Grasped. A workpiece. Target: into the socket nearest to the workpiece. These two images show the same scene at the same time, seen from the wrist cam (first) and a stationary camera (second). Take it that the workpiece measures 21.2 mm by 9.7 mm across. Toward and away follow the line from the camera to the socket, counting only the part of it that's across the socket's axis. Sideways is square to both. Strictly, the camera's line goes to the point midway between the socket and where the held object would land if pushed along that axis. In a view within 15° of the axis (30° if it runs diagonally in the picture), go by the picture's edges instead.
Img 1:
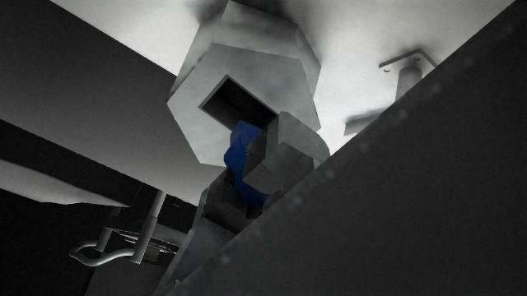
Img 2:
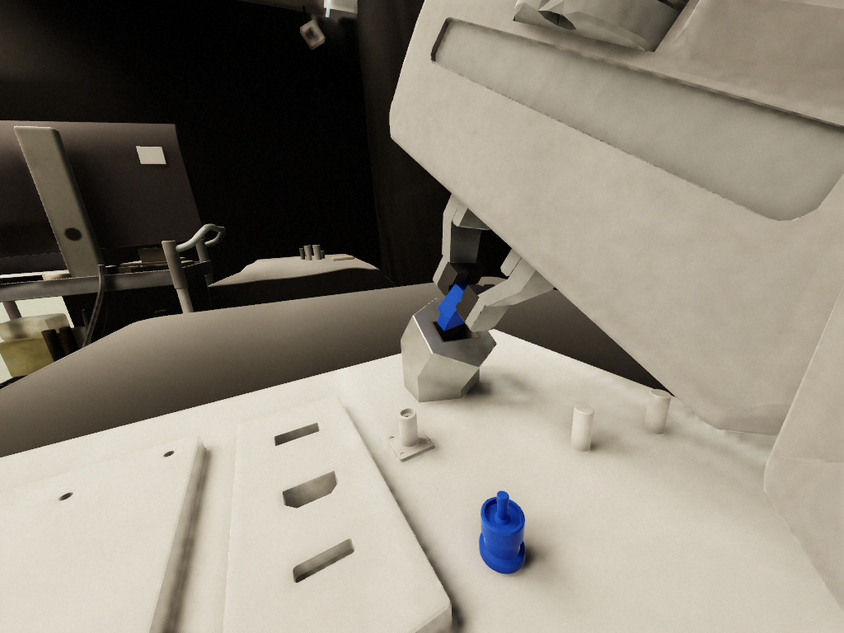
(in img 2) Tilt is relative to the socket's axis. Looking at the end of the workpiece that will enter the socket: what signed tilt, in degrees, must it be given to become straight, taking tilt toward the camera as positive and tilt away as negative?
3°

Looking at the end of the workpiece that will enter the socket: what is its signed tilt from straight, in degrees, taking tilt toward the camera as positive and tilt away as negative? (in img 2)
-3°

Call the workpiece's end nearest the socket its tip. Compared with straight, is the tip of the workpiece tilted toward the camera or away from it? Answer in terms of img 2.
The tip is tilted 3° away from the camera.

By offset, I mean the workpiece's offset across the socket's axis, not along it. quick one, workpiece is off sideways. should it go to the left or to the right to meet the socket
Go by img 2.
to the right

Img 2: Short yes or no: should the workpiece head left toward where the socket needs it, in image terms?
No

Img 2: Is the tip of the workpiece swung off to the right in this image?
Yes.

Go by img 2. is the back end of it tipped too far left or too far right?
left

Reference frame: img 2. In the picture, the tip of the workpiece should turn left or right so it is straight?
left

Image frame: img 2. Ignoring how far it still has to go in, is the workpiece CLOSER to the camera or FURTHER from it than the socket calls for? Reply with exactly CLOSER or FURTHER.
CLOSER

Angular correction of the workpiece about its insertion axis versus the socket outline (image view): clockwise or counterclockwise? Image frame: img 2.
clockwise
